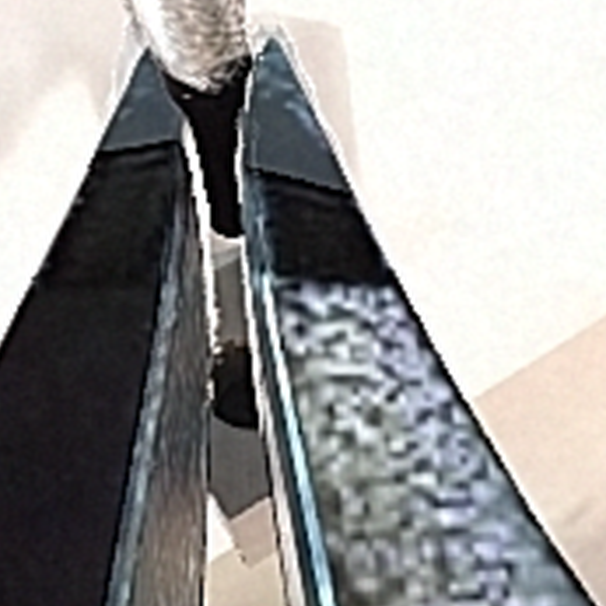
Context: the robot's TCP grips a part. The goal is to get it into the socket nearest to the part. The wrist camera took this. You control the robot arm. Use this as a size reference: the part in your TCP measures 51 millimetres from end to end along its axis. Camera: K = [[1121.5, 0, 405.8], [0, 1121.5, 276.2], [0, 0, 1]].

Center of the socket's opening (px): (249, 381)
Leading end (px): (233, 217)
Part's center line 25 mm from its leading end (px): (193, 36)
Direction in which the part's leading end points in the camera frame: [-0.03, 0.43, 0.90]
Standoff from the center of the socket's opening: 28 mm
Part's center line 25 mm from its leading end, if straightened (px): (196, 38)
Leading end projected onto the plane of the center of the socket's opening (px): (259, 338)

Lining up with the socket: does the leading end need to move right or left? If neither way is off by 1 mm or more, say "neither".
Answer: Left

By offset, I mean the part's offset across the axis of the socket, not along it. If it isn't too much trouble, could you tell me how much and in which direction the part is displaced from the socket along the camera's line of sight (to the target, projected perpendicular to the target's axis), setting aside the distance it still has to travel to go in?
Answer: 5 mm away from the camera

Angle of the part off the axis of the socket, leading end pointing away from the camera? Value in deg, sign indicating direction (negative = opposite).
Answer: -1
